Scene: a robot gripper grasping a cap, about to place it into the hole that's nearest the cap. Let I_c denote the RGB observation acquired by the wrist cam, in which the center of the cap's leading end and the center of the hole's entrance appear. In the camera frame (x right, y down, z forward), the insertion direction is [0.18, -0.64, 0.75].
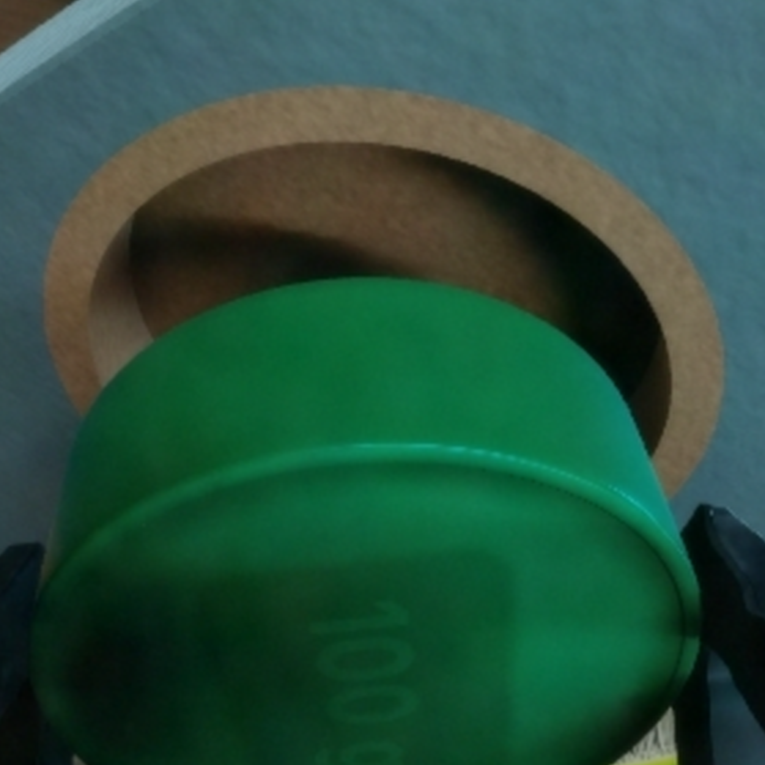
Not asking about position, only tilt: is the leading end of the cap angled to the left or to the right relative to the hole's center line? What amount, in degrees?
Left, 12°

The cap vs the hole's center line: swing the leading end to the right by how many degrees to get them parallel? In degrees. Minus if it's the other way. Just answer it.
12

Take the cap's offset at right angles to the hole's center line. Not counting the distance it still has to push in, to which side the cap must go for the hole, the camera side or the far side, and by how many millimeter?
To the camera side, 10 mm.

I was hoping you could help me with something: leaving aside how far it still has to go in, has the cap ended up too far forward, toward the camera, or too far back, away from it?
back

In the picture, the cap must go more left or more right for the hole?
More left

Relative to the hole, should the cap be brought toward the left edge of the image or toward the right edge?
It should be brought toward the left edge.

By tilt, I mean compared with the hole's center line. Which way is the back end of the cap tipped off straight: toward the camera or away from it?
The back end is tipped toward the camera.

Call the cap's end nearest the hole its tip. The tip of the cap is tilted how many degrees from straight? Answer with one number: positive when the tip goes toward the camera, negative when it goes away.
-12°

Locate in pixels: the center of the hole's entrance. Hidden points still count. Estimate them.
(369, 397)

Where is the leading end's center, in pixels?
(356, 530)

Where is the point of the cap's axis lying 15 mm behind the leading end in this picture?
(364, 632)

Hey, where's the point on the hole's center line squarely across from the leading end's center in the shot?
(351, 477)

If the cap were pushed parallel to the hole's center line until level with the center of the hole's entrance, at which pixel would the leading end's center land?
(373, 452)

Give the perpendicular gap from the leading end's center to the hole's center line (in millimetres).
10 mm
